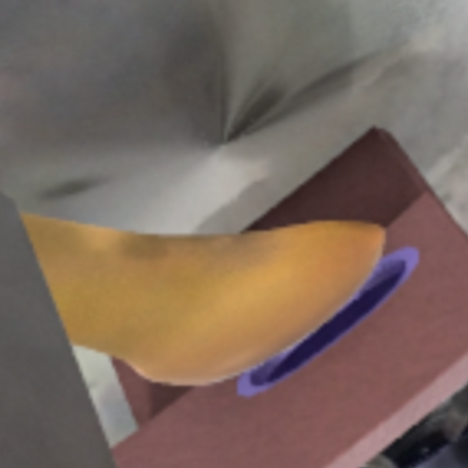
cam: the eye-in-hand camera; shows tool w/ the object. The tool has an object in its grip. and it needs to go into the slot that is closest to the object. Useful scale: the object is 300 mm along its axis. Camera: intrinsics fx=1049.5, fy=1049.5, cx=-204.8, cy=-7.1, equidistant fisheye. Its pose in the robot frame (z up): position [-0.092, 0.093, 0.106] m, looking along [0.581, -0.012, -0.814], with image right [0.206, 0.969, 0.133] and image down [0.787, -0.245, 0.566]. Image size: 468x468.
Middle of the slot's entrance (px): (327, 323)
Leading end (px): (327, 312)
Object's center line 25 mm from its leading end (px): (293, 309)
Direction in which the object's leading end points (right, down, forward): [0.69, 0.29, 0.67]

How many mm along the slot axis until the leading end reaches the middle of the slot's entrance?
Can't tell exactly from this far: roughly 0 to 12 mm. A closer look would settle it.
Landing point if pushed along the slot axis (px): (330, 315)
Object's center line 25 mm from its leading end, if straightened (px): (300, 292)
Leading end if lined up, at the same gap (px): (324, 320)

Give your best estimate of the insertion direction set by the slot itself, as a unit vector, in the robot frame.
[0.84, 0.51, -0.21]

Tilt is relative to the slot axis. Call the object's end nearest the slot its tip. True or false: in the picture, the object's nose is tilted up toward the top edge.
True

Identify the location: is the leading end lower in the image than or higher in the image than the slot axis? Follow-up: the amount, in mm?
1.5 mm higher

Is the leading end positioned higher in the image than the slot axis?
Yes

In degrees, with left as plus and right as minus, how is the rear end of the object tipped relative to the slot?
+4°

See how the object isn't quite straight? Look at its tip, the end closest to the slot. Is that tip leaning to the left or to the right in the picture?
Right

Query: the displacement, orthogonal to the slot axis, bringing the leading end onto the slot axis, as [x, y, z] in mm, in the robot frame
[0.9, -1.1, 1.0]
